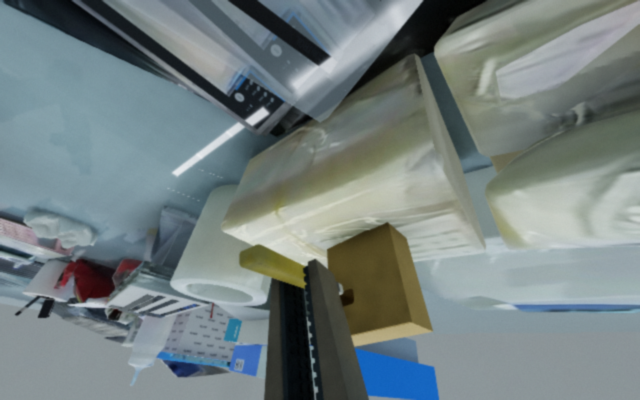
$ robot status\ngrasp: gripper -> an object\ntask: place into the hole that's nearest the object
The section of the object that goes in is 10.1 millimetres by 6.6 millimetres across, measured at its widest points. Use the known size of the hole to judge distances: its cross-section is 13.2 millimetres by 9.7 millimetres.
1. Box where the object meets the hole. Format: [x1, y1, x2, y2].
[300, 260, 400, 360]
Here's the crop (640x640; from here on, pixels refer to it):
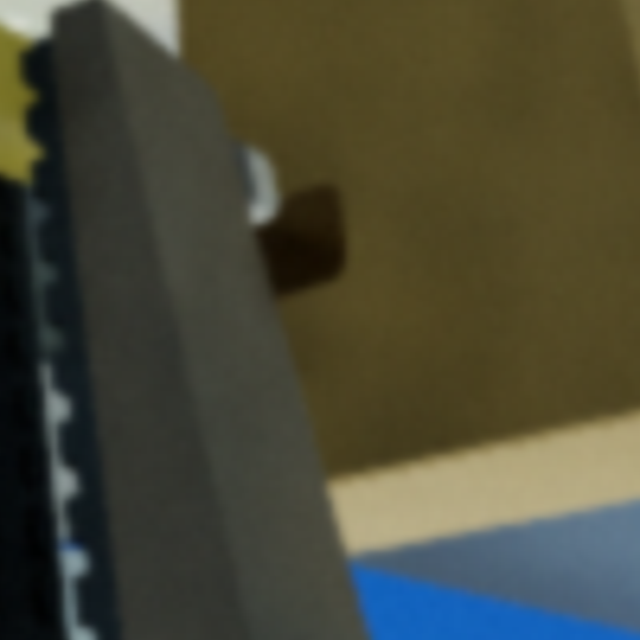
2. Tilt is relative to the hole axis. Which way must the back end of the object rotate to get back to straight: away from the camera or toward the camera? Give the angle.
Away from the camera, 19.4°
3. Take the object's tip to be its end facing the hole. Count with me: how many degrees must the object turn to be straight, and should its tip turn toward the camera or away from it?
19.4 degrees, toward the camera.
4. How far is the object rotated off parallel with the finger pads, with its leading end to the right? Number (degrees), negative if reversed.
0.1
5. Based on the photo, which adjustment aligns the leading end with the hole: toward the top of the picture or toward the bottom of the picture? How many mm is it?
1.8 mm down
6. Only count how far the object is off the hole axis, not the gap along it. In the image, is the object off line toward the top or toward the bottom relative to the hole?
Toward the top
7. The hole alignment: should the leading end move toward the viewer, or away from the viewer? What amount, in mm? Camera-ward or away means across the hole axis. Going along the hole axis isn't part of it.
0.3 mm away
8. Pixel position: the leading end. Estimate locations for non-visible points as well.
[233, 198]
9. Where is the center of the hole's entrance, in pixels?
[291, 243]
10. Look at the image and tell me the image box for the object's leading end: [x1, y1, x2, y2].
[182, 151, 287, 246]
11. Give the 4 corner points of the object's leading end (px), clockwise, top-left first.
[182, 180], [271, 151], [287, 217], [196, 246]
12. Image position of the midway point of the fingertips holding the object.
[28, 137]
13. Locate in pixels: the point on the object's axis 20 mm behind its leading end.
[146, 162]
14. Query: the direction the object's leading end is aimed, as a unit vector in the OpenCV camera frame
[0.44, 0.45, 0.78]
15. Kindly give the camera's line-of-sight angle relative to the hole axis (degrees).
41.4
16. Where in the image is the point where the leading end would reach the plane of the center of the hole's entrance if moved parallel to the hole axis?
[299, 226]
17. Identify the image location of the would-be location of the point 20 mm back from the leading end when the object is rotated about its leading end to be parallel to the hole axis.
[91, 138]
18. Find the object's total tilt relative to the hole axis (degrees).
19.4
